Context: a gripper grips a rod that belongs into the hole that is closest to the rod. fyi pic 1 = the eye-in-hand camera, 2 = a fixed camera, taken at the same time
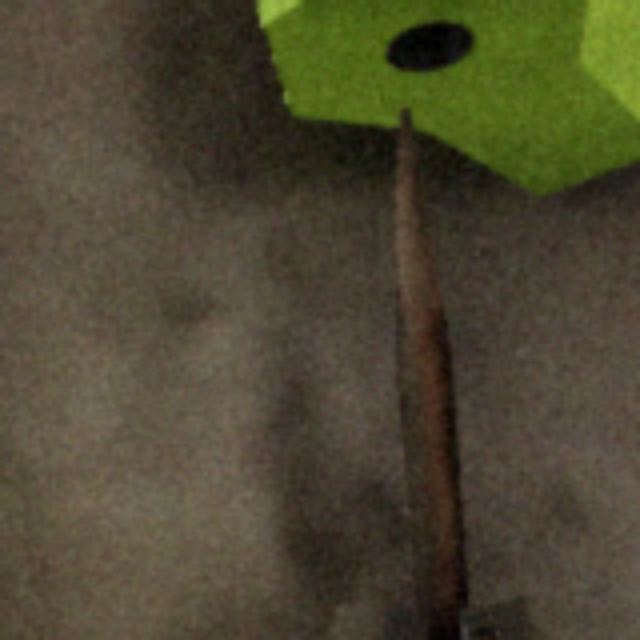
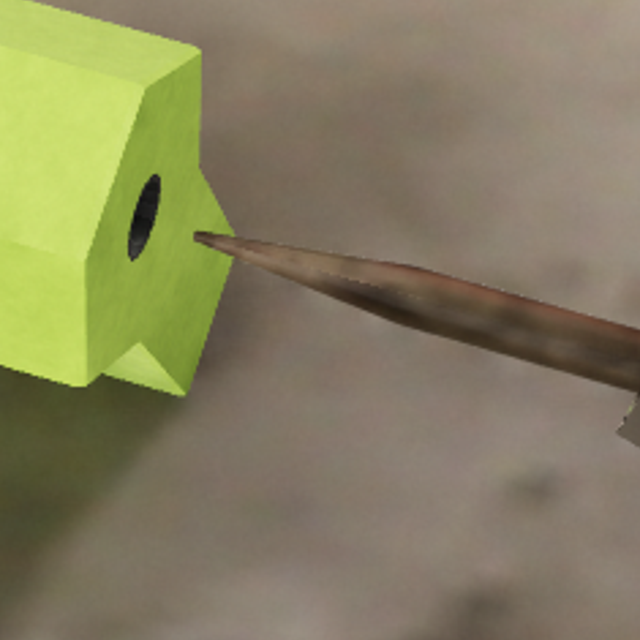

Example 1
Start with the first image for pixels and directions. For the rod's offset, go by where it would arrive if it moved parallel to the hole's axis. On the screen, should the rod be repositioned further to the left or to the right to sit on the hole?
It should be repositioned further to the right.
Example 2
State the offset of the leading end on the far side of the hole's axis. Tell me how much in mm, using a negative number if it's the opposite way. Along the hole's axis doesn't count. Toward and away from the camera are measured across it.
-2.0
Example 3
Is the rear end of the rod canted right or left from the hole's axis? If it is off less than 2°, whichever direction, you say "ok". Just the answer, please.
ok
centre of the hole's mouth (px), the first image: (430, 47)
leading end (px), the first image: (404, 111)
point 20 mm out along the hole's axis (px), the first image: (453, 345)
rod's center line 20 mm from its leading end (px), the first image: (427, 408)
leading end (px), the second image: (195, 235)
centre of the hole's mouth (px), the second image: (144, 217)
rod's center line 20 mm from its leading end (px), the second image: (462, 311)
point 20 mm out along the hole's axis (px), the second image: (408, 291)
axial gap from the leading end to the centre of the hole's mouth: 4.7 mm
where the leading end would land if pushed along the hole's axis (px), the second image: (133, 218)
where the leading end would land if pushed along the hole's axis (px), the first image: (398, 37)
